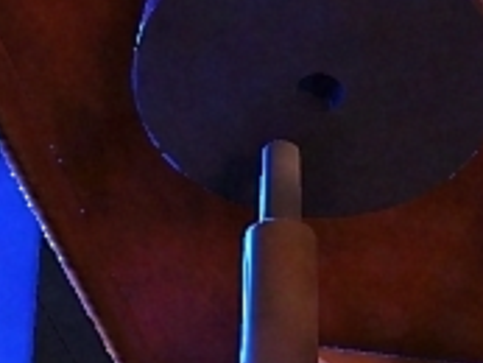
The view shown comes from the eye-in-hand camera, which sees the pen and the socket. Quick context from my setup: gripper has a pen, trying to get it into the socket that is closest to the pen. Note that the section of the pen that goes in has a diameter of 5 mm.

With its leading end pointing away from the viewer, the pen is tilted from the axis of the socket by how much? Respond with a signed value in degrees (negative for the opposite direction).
-9
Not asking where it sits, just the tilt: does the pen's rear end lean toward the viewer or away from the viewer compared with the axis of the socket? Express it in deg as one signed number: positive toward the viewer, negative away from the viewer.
-9
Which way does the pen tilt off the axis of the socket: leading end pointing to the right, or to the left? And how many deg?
0 degrees
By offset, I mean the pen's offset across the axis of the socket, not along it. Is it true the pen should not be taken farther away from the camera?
Yes
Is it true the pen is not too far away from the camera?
No
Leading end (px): [281, 150]
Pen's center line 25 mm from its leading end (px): [280, 310]
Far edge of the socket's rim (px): [318, 112]
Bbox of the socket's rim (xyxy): [293, 73, 344, 112]
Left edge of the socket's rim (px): [293, 92]
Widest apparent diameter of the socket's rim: 51 px
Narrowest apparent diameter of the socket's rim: 39 px
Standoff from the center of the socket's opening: 7.3 mm
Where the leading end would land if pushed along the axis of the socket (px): [282, 117]
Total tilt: 9 degrees
